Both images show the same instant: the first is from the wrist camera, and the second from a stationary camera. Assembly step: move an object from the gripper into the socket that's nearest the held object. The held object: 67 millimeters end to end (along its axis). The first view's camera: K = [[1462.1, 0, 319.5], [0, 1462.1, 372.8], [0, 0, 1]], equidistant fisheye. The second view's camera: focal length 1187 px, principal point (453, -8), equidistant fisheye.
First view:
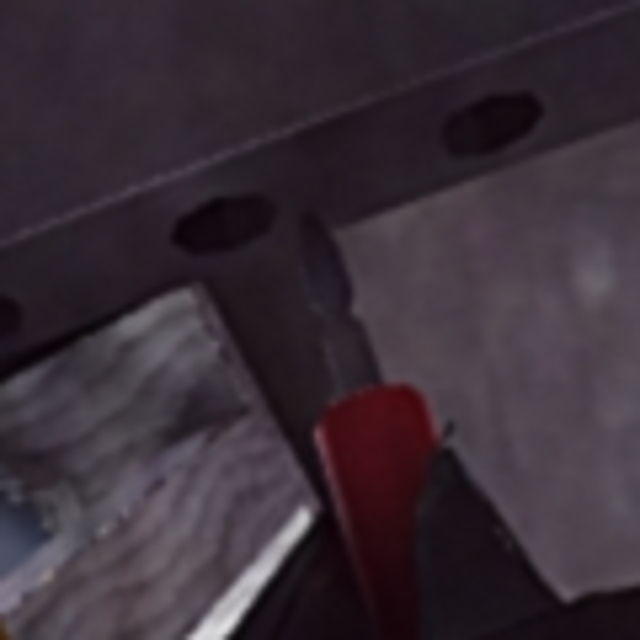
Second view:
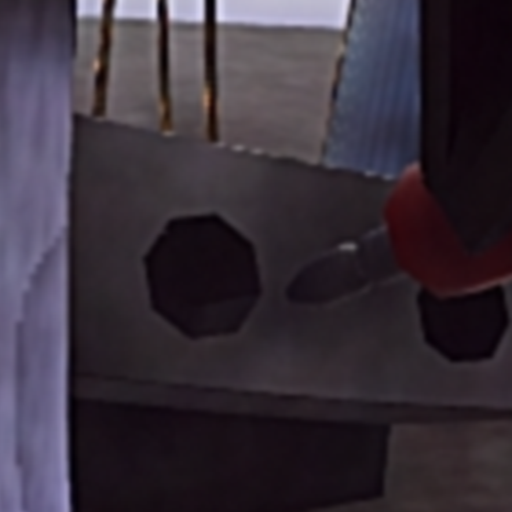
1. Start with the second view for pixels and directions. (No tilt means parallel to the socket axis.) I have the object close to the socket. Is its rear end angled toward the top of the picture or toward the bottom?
Top

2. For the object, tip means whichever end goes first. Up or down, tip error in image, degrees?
Down 6°

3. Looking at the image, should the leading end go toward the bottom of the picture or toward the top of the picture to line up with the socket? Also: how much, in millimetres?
up, 5 mm

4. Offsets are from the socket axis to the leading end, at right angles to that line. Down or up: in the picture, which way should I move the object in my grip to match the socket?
up

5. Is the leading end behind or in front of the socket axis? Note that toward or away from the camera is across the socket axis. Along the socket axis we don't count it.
behind

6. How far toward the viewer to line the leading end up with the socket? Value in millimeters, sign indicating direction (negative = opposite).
10
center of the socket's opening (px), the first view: (225, 225)
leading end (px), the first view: (306, 214)
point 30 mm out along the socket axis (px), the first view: (282, 415)
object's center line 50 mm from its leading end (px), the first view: (408, 535)
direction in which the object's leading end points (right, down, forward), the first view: [-0.26, -0.85, 0.47]
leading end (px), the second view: (294, 293)
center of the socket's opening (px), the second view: (204, 276)
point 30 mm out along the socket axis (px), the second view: (324, 244)
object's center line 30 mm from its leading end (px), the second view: (430, 235)
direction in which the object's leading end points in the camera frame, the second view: [-0.58, 0.40, 0.70]
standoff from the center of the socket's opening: 3 mm
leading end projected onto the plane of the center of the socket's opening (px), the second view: (284, 295)
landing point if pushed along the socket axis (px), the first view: (301, 199)

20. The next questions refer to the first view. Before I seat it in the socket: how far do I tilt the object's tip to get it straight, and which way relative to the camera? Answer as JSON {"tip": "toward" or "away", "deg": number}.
{"tip": "toward", "deg": 6}

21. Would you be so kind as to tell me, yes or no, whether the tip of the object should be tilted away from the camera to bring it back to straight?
No
